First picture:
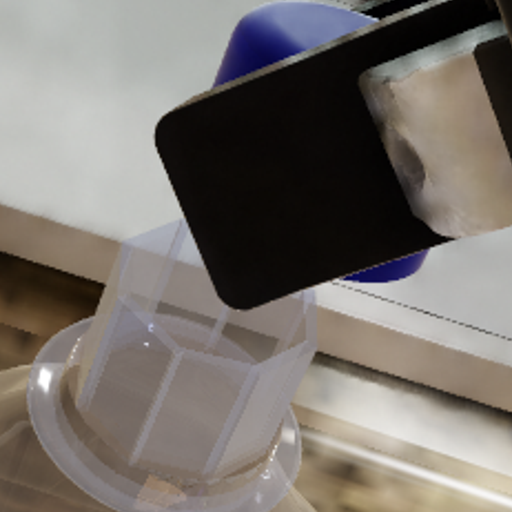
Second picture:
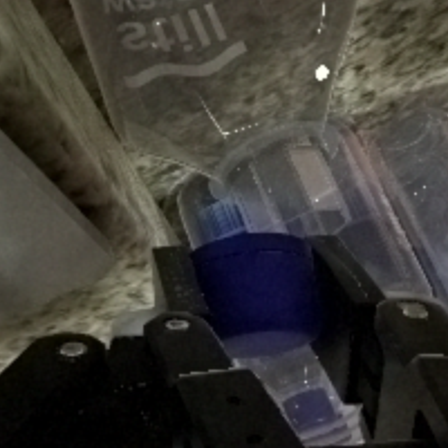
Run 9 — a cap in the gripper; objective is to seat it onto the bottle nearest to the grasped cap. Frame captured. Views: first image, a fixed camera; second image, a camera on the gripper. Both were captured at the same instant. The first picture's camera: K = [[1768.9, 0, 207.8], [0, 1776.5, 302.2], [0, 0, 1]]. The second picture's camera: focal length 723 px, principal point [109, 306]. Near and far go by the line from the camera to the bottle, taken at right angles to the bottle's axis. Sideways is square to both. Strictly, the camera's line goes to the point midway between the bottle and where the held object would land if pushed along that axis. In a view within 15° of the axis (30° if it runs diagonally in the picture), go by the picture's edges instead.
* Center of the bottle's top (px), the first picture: [219, 293]
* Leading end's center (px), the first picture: [303, 213]
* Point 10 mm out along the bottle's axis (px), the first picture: [249, 225]
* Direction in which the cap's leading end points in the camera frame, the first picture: [-0.33, 0.83, 0.45]
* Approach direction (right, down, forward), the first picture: [-0.31, 0.71, 0.64]
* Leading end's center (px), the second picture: [245, 258]
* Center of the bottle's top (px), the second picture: [303, 233]
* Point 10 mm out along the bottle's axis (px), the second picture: [319, 270]
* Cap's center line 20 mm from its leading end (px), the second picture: [256, 343]
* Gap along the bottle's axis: 3 mm
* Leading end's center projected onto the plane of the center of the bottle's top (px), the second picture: [240, 246]
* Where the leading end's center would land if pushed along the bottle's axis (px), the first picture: [293, 234]

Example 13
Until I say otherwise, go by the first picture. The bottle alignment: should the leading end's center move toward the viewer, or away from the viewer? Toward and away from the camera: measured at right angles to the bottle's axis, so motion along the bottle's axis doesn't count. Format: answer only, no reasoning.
Toward

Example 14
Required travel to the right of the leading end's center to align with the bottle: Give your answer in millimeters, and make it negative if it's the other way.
-5

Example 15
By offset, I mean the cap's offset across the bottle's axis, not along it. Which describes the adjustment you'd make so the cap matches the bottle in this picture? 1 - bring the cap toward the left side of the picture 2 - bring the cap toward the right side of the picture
1

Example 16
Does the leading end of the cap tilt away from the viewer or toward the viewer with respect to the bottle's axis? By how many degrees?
Toward, 13°

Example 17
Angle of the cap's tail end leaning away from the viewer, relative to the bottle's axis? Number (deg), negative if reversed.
+13

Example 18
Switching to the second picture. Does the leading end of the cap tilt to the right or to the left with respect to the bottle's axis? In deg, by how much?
Right, 13°

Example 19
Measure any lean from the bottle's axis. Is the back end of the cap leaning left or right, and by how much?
Left, 13°
